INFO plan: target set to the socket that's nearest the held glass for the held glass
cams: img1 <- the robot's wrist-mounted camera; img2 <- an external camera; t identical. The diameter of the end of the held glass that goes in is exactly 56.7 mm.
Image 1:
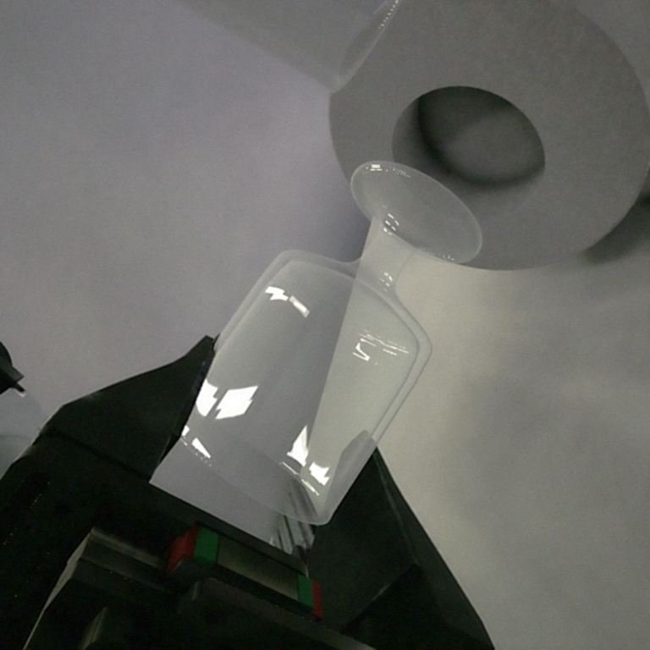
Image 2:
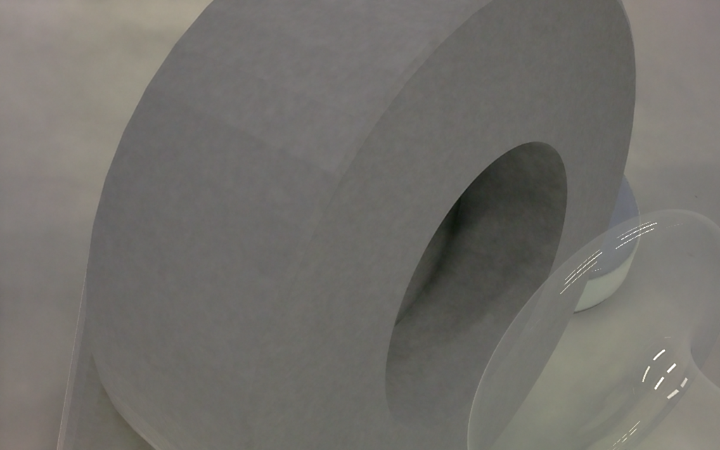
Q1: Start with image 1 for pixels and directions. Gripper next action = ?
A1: Tilt the held glass's tail end 2° to the right and 17° nearer to the camera, pivoting on its leading end. Shift the held glass 5 mm to the right and 7 mm nearer to the camera. Then slide it straight in.
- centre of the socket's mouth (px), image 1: (462, 162)
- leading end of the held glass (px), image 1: (416, 211)
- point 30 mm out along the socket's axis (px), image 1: (431, 212)
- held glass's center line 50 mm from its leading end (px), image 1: (346, 317)
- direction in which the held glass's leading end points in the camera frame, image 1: [0.55, -0.82, 0.12]
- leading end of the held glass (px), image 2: (596, 356)
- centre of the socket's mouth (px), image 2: (485, 290)
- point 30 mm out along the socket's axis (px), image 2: (631, 365)
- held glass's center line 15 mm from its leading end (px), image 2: (670, 414)
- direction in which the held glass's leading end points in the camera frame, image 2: [-0.53, -0.46, 0.72]
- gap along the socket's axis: 26 mm
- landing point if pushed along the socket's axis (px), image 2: (466, 289)
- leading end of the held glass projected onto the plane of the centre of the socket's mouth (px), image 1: (443, 168)

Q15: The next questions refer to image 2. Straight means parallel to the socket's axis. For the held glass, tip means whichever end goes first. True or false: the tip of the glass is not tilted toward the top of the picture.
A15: False

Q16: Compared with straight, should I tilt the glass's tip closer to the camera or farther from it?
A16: Closer to the camera.

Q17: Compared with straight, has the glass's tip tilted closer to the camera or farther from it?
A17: Farther from the camera.
